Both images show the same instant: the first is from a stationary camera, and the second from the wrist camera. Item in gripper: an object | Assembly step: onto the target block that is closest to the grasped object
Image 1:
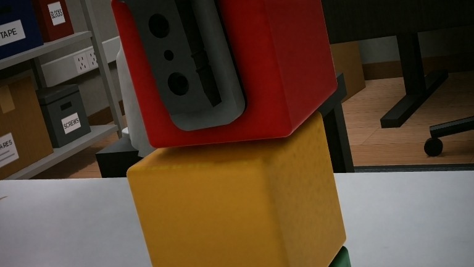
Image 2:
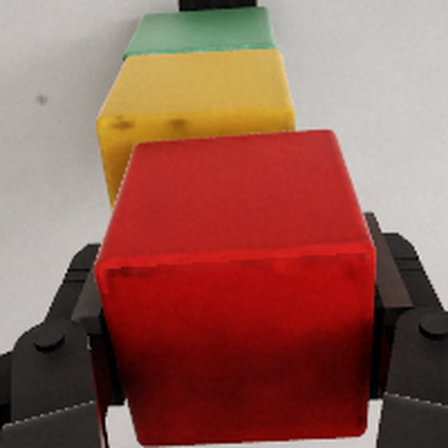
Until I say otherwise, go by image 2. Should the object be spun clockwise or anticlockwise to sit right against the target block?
clockwise
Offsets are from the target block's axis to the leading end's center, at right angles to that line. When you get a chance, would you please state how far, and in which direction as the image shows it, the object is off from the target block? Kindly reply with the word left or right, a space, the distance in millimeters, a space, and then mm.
right 10.1 mm
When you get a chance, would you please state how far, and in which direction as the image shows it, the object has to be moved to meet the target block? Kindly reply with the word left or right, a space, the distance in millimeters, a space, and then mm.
left 10.1 mm
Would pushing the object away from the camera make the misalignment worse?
Yes
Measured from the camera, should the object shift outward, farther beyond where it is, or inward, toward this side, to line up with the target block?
Inward
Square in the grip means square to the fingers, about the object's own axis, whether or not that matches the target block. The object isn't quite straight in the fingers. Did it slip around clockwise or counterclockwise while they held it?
It slipped around counterclockwise, 2 degrees.
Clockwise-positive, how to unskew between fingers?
+2°
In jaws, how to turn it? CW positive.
+2°
